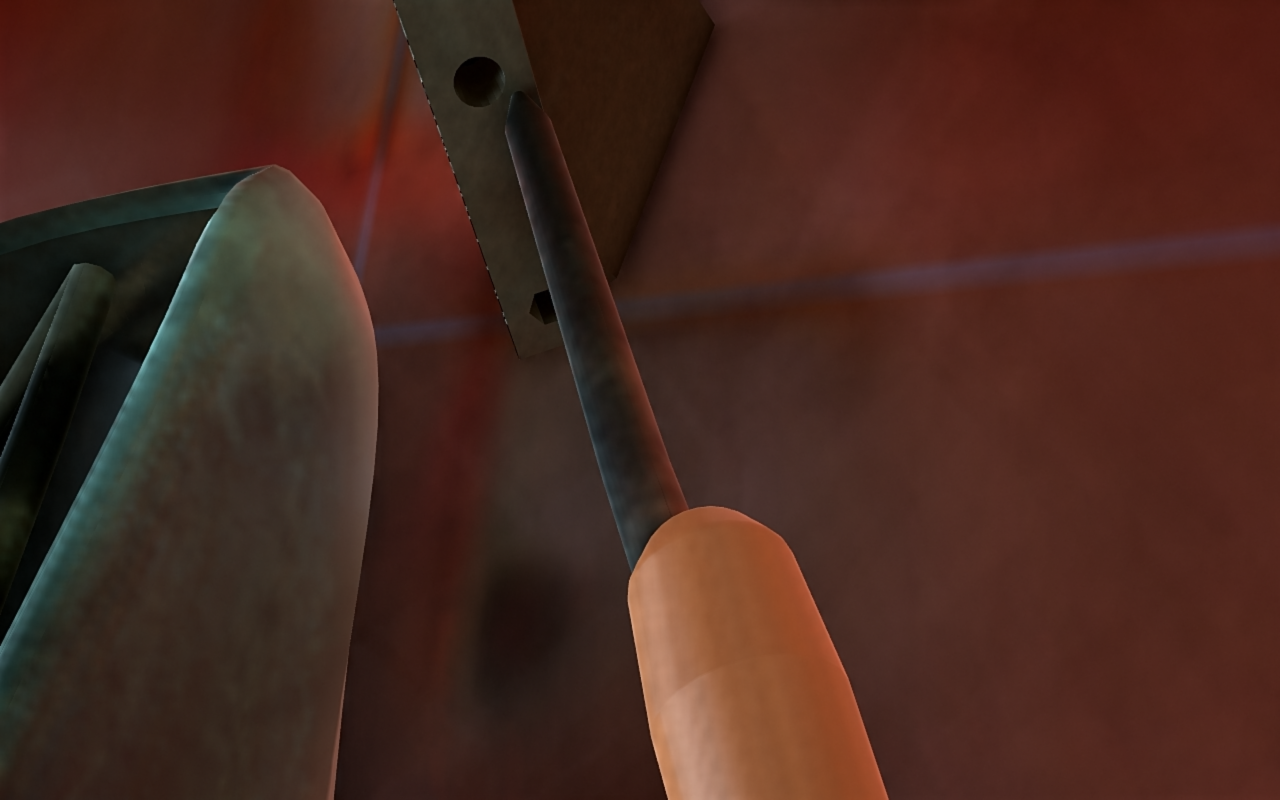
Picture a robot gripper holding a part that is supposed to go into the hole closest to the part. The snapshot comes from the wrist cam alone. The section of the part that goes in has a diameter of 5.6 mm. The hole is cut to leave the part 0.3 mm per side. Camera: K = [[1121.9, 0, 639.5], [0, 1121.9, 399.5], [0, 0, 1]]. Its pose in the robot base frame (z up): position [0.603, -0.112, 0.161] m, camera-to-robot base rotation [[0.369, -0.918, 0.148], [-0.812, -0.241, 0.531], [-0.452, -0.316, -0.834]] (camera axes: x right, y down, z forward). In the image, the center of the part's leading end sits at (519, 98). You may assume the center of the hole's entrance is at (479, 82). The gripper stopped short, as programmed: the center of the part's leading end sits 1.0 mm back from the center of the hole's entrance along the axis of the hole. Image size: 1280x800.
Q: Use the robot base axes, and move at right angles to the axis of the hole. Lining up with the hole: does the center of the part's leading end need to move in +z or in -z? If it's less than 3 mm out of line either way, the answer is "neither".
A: +z

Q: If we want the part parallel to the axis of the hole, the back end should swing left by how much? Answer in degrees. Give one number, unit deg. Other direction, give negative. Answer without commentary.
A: -5

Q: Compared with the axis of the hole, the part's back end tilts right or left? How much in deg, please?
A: 5° left

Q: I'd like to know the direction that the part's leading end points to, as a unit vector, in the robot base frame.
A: [0.63, 0.71, -0.30]

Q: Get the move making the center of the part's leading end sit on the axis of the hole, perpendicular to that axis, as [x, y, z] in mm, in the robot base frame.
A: [-1.0, 2.6, 4.2]

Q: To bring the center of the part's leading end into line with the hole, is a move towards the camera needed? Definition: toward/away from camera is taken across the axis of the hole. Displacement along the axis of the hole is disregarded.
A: Yes

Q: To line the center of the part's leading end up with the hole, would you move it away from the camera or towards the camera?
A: Towards

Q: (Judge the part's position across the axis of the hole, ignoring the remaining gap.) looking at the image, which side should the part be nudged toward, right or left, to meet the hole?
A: left

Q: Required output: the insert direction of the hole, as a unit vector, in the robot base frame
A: [0.54, 0.76, -0.34]

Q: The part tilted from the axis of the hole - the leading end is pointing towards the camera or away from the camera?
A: Towards

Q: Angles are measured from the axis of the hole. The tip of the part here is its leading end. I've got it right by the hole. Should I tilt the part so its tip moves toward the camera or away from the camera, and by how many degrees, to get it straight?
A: Tip away from the camera, 4°
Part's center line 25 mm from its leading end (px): (550, 206)
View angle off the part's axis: 27°
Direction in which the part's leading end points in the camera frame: [-0.21, -0.66, 0.73]
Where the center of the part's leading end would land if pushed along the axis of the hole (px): (517, 95)
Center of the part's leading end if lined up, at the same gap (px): (480, 85)
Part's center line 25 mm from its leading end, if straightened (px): (562, 185)
